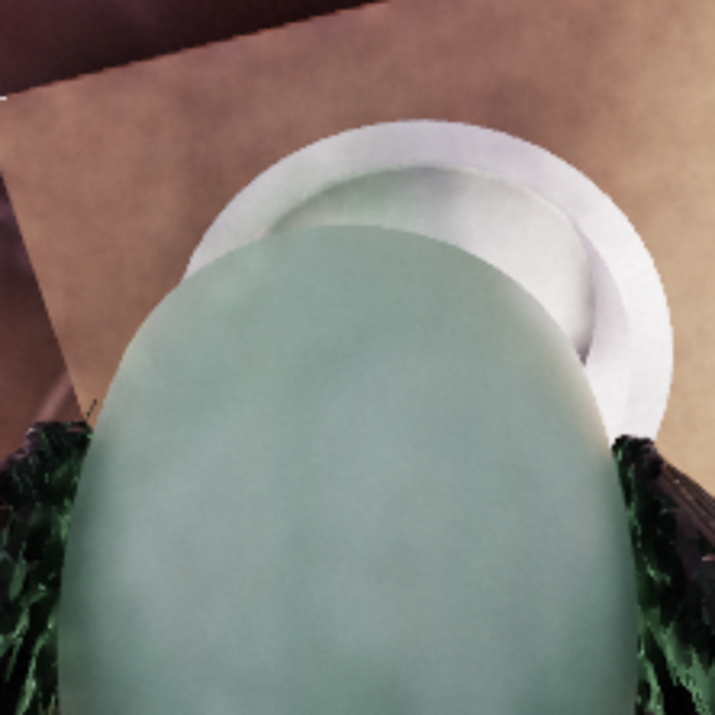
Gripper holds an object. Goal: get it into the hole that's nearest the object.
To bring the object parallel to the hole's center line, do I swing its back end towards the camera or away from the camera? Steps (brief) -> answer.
Leading end at (349, 455)
30 mm back along its center line: (344, 647)
If it were straight, that would be at (343, 627)
The difference has a component of 20.3 px away from the camera
At about 9.45 px/mm, that's 20.3 / 9.45 = 2.1 mm
Its back end leans asin(2.1 / 30) = 4° that way, so its leading end points towards the camera
So: Towards

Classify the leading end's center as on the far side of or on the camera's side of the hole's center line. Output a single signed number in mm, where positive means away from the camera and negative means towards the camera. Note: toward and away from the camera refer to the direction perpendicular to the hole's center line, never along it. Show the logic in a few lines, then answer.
Leading end at (349, 455), hole at (417, 369)
Gap along the axis ≈ 27.9 mm
Pushed straight in, it lands at (353, 362)
Its miss has a component of 9.5 px towards the camera
Scale that way ≈ 5.98 px/mm
Offset = 9.5 / 5.98 = 1.6 mm
So: -1.6

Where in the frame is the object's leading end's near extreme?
(334, 224)

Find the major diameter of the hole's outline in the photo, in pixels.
424

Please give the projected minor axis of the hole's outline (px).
391

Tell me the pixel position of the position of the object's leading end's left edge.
(108, 463)

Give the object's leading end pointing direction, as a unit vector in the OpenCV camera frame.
[0.04, -0.30, 0.95]

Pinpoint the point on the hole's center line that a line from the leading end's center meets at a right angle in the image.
(430, 464)
